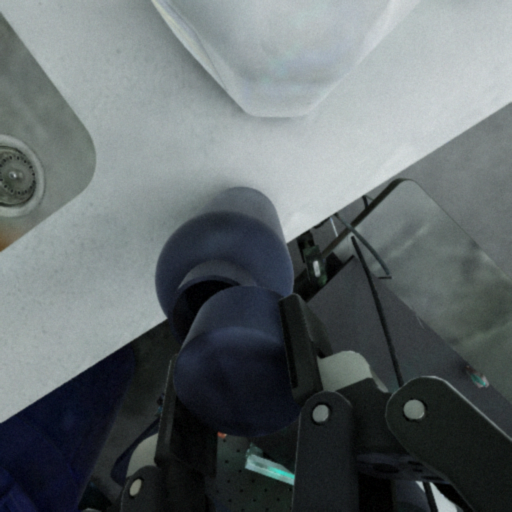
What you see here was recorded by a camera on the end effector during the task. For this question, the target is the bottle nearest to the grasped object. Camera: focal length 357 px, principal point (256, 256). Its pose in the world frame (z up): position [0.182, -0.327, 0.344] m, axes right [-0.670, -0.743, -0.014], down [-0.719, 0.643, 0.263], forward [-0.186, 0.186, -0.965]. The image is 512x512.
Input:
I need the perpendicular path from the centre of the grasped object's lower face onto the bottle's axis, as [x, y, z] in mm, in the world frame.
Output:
[11.5, 9.8, 0.0]
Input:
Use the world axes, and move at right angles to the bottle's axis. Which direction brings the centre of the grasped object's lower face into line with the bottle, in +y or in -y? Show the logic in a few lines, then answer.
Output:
Move right ≈ -15.1 mm, along [-0.79, -0.61, 0.00]
Move away from the camera ≈ 0.7 mm, along [-0.61, 0.79, 0.00]
y: -15.1 × -0.61 + 0.7 × 0.79 = 9.8 mm
=> +y
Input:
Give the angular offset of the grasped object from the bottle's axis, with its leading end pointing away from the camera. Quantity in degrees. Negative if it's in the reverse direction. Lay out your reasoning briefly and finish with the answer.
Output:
Leading end at (250, 334)
20 mm back along its center line: (243, 371)
If it were straight, that would be at (248, 364)
The difference has a component of 7.7 px away from the camera
At about 2.77 px/mm, that's 7.7 / 2.77 = 2.8 mm
Its rear end leans asin(2.8 / 20) = 8° that way, so its leading end points toward the camera
=> -8
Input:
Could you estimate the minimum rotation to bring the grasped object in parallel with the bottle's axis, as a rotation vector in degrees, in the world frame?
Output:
[8, 2, 0]
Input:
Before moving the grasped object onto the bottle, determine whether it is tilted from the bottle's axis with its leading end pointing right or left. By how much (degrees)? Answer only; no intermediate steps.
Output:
3 degrees right
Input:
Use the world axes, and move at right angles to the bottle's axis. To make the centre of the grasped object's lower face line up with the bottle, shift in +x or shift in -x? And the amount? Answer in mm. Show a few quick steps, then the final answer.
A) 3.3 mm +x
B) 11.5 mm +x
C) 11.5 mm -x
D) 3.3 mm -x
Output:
Move right ≈ -15.1 mm, along [-0.79, -0.61, 0.00]
Move away from the camera ≈ 0.7 mm, along [-0.61, 0.79, 0.00]
x: -15.1 × -0.79 + 0.7 × -0.61 = 11.5 mm
=> B
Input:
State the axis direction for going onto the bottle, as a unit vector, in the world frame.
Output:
[0.00, 0.00, -1.00]
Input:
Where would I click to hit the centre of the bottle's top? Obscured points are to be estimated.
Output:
(213, 318)
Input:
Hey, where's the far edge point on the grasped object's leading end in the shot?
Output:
(241, 378)
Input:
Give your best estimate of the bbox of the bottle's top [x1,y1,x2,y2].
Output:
[167, 275, 258, 359]
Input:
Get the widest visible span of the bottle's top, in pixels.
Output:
92
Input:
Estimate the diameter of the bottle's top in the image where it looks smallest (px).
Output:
83
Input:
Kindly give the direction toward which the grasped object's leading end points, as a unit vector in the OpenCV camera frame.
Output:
[0.10, -0.38, 0.92]
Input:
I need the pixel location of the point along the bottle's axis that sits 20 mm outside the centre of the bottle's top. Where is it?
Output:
(205, 343)
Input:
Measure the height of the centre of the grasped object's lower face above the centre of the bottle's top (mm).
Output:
9.5
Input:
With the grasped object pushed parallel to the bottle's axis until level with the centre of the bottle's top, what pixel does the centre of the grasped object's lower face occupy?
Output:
(251, 323)
